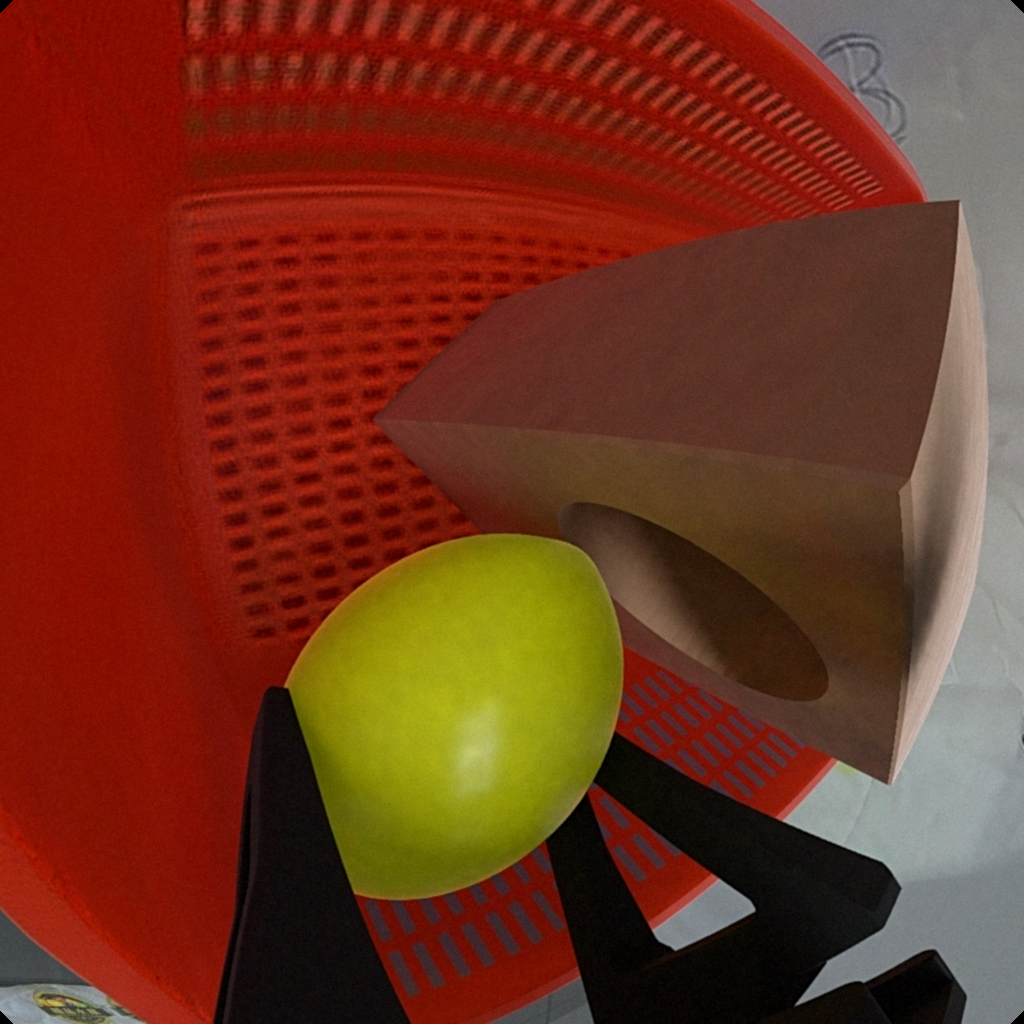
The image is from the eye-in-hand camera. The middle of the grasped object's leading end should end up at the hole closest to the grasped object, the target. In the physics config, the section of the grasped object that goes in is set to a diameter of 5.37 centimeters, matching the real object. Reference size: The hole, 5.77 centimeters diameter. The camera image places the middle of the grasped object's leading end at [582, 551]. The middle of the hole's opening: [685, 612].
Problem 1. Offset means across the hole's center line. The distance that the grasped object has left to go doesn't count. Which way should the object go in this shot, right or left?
It should go right.

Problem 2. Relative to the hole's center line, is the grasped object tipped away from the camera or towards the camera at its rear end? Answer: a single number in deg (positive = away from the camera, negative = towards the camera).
1
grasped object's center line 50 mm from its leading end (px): [406, 763]
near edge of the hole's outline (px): [743, 576]
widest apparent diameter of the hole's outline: 322 px
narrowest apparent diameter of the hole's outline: 97 px
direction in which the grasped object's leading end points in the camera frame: [0.63, -0.75, 0.20]
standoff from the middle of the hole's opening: 2.2 mm
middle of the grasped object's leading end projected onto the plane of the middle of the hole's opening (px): [589, 542]
